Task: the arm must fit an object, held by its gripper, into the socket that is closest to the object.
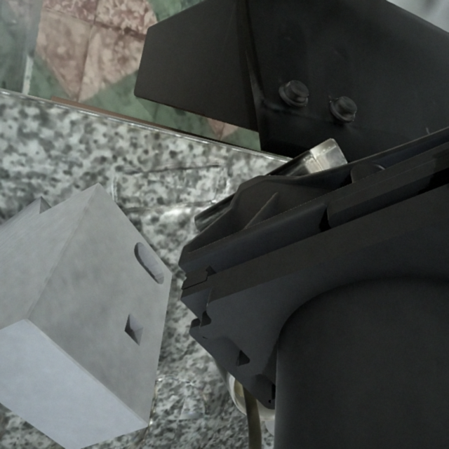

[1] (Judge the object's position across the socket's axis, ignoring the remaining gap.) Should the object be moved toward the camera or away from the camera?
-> toward the camera
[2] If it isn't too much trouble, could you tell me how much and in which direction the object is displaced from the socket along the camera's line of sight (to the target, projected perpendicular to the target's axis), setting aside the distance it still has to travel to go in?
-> 2 mm away from the camera
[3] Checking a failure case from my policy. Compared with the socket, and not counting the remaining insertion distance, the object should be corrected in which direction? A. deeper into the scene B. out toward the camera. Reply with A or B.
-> B
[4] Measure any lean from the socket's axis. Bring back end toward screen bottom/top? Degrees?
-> Toward screen bottom, 5°
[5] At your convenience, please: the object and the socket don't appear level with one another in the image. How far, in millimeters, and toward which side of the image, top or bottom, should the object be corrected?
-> Toward the bottom, 2 mm
